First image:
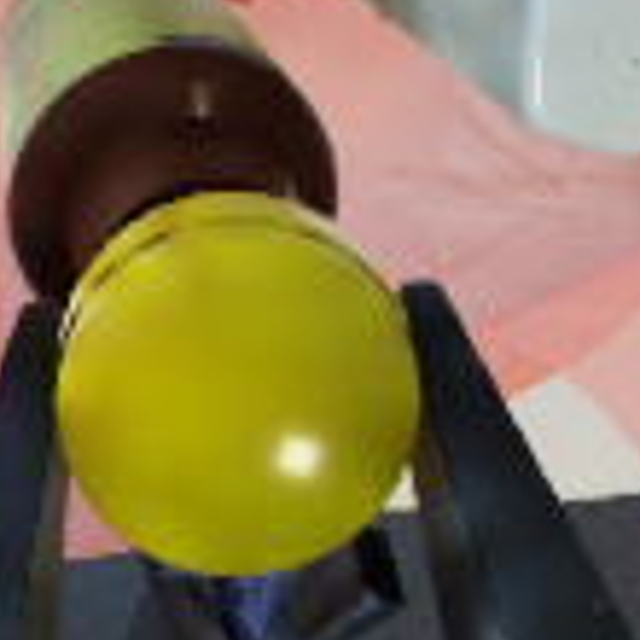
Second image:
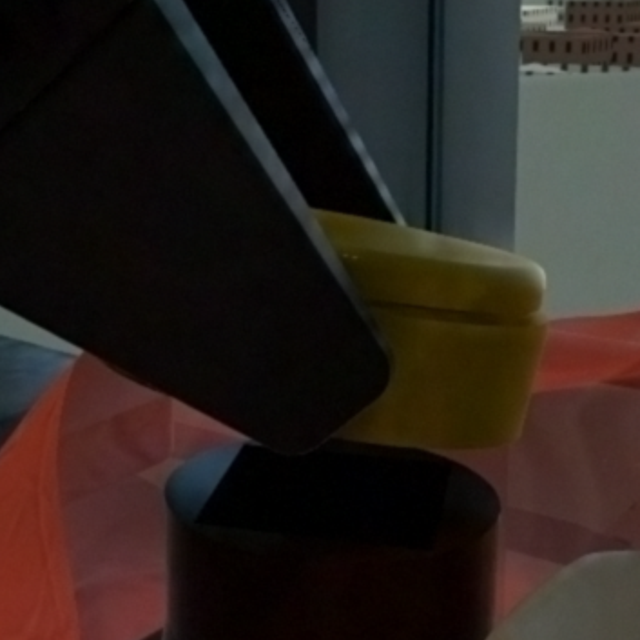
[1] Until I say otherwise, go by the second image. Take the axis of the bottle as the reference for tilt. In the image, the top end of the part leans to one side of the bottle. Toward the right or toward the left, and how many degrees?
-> Toward the right, 10°
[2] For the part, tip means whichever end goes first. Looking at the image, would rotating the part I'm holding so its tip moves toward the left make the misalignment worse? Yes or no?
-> Yes
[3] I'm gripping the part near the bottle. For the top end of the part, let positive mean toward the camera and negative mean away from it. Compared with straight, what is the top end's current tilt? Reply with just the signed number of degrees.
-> -7
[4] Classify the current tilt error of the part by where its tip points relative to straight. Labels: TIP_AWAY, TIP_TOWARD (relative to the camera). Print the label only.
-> TIP_TOWARD
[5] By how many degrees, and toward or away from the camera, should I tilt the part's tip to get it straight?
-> 7 degrees, away from the camera.
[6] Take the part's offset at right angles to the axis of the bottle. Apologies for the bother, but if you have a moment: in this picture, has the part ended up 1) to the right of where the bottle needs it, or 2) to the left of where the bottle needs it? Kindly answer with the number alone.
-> 2
